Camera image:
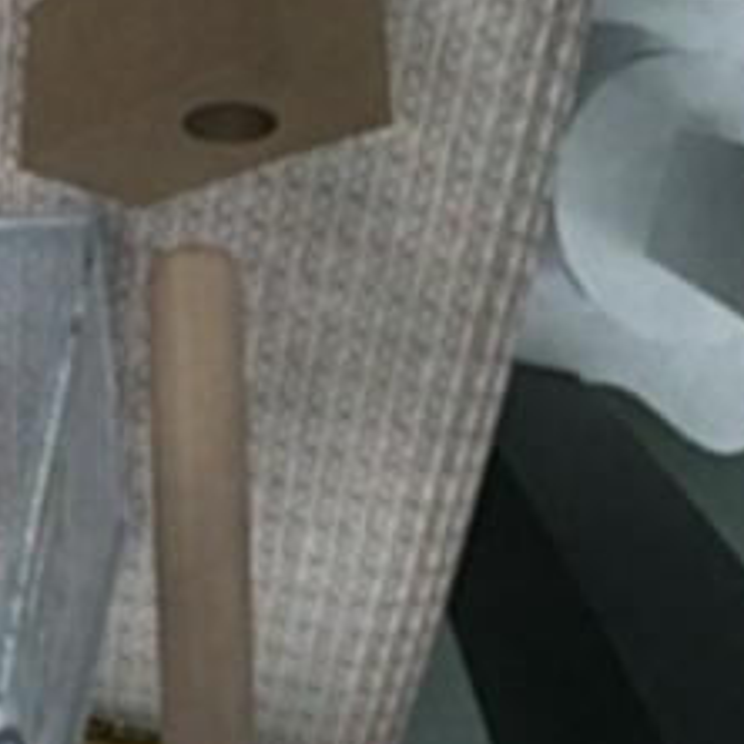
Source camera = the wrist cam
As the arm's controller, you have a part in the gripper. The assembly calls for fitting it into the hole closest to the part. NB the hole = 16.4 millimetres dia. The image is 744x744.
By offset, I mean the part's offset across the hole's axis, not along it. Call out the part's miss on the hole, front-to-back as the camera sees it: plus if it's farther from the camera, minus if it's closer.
-5 mm
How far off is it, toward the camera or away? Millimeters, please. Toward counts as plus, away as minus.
+5 mm
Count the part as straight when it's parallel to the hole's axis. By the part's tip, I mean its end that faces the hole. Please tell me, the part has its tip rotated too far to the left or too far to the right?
Too far to the left.
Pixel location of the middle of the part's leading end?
[193, 250]
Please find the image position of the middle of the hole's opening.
[229, 123]
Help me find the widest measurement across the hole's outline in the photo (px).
96
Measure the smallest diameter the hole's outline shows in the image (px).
42
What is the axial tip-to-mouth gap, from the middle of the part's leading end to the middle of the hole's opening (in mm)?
26
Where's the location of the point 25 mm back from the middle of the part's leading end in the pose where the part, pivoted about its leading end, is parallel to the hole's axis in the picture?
[193, 398]
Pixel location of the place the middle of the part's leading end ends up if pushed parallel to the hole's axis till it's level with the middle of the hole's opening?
[193, 112]
